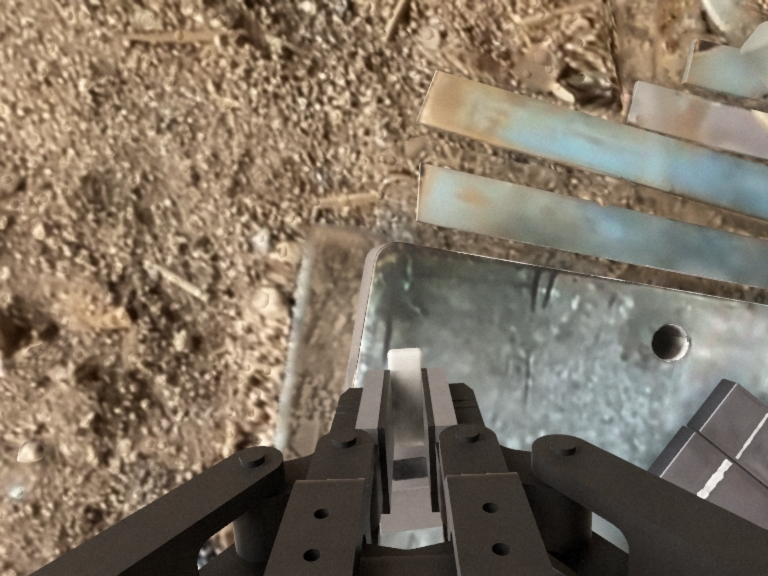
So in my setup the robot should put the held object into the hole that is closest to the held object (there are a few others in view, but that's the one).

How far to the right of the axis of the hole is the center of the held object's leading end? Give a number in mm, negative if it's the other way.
1

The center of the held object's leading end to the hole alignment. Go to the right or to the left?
left

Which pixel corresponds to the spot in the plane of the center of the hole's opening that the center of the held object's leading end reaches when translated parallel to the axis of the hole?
[411, 461]

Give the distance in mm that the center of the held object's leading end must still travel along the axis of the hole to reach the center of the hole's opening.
8 mm

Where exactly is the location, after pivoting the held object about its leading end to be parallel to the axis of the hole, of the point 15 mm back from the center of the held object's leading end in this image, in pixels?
[408, 407]

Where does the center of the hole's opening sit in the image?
[409, 468]

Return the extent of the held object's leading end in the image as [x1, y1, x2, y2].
[392, 439, 427, 449]

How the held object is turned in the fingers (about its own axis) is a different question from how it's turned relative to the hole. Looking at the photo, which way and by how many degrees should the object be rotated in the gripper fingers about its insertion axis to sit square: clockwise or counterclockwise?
clockwise, 5.1°

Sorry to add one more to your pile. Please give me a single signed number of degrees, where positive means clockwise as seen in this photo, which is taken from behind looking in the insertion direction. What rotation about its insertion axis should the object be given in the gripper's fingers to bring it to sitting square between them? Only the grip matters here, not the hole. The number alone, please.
5.1

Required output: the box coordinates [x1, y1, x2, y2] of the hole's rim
[389, 457, 429, 480]

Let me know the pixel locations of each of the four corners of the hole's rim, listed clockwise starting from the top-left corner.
[389, 461], [425, 457], [429, 475], [392, 480]

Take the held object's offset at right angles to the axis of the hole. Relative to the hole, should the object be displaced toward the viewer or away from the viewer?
Toward the viewer

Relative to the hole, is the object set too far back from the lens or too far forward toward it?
Too far back from the lens, 2 mm.

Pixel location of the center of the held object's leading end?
[410, 444]

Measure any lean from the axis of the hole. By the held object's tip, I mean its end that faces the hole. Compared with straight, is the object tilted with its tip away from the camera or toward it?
It's tilted with its tip toward the camera.

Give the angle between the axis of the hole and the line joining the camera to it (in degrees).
39.2

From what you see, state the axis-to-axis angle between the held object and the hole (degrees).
27.1
